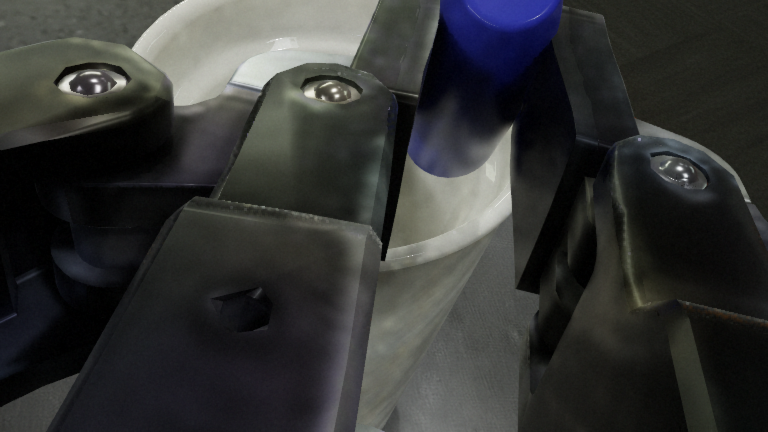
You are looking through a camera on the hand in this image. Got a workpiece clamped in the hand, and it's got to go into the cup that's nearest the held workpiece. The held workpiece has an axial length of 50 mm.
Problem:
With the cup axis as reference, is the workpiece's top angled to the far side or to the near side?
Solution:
Near side

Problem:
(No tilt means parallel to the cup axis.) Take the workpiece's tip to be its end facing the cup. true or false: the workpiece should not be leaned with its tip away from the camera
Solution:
true

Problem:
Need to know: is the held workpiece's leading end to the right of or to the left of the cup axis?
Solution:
Right

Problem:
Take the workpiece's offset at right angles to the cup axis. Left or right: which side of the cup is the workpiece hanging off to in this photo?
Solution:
right

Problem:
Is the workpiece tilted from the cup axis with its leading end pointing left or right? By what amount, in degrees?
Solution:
0°

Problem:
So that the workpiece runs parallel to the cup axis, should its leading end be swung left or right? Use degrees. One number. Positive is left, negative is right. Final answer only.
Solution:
0

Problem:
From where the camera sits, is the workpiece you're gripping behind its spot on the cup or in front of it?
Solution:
In front

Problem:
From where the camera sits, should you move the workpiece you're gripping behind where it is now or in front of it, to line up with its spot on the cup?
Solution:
Behind

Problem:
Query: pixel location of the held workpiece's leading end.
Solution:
(450, 132)

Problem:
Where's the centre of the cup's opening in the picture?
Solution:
(338, 88)

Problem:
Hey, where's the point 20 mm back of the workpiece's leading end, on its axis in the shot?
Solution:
(469, 89)

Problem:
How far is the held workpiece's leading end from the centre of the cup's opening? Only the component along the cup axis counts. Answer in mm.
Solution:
10.2 mm

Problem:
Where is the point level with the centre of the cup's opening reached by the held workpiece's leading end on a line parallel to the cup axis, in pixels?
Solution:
(440, 169)
